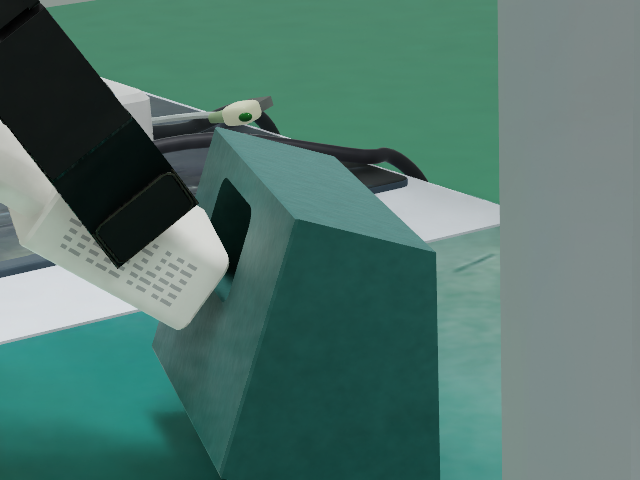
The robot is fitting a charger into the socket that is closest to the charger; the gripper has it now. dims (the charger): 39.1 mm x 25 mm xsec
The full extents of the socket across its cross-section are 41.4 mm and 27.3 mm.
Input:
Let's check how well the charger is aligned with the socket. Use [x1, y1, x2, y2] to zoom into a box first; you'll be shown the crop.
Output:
[0, 100, 360, 460]
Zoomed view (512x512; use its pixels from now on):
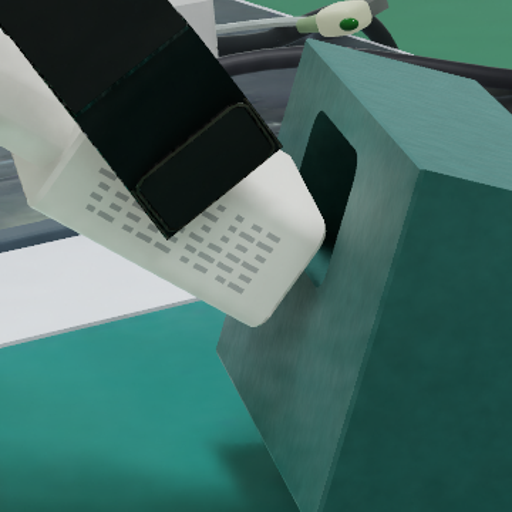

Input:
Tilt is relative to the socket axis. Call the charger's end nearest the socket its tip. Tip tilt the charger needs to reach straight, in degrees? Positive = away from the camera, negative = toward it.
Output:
-10°

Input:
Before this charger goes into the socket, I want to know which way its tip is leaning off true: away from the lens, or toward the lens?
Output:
Away from the lens

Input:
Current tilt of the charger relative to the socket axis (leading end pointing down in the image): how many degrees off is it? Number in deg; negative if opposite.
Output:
+15

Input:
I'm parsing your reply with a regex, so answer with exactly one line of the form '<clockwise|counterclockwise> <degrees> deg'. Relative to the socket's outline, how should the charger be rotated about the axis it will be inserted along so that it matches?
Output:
counterclockwise 8 deg

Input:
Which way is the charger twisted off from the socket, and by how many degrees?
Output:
Clockwise, 8°

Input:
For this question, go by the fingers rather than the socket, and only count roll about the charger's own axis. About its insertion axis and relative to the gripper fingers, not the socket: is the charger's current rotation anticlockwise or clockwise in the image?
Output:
clockwise

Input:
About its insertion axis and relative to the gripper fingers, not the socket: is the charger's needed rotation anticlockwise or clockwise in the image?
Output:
anticlockwise

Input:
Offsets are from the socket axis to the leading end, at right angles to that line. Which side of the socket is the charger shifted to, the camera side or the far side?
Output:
The far side, 3.7 mm.

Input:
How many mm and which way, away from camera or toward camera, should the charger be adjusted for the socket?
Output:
3.7 mm toward the camera.
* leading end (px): (275, 242)
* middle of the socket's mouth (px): (319, 197)
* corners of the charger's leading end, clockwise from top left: (290, 150), (334, 233), (258, 338), (219, 250)
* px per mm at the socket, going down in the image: 5.2
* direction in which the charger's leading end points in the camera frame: [0.78, 0.46, 0.44]
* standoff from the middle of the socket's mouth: 0.56 cm
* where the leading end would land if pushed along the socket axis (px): (302, 248)
